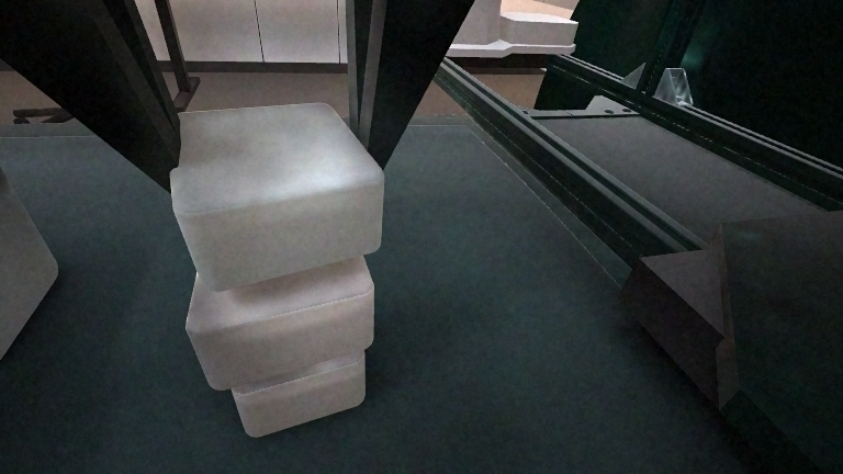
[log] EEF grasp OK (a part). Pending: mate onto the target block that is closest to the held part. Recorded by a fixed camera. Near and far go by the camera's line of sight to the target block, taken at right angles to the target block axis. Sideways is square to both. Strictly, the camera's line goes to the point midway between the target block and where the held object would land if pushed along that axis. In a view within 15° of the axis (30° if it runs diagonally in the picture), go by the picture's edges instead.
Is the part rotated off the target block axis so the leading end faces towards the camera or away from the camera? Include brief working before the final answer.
If it were straight, the part would be seen about 57° from end-on
It's seen about 51° from end-on
Its back end leans 57 - 51 = 6° towards the camera, so its leading end points away from the camera
Answer: away
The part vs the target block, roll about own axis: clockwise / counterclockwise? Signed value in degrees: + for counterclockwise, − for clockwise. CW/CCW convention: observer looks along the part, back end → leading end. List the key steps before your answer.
Across its leading end, its midline runs from (195, 237) to (356, 203)
Matched to the target block, that would run from (195, 231) to (358, 207)
So it's rolled about 6° counterclockwise
Answer: 6
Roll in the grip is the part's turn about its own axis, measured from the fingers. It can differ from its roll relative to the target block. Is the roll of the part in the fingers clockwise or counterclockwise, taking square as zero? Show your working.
Across its leading end, its midline runs from (195, 237) to (356, 203)
Square in the fingers, that would run from (195, 231) to (358, 207)
So it's rolled about 6° counterclockwise
Answer: counterclockwise
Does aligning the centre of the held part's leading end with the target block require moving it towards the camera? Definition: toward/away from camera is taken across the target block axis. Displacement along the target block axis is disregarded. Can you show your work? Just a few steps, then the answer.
Leading end at (282, 218), target block at (281, 256)
Gap along the axis ≈ 7.9 mm
Pushed straight on, it lands at (286, 243)
Its miss has a component of 12.3 px away from the camera
Scale that way ≈ 2.29 px/mm
Offset = 12.3 / 2.29 = 5.4 mm
Answer: yes
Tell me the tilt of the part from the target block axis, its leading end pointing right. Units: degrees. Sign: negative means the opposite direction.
1
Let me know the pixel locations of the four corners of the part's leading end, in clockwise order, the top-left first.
(188, 189), (333, 165), (385, 251), (204, 299)
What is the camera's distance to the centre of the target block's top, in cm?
10.8 cm
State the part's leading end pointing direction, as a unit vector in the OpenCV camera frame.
[-0.10, 0.74, 0.66]
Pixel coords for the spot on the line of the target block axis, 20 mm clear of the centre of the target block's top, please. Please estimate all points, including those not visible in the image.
(270, 188)
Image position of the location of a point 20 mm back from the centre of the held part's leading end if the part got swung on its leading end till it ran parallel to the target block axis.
(271, 145)
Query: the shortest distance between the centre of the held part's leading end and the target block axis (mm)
5.6 mm
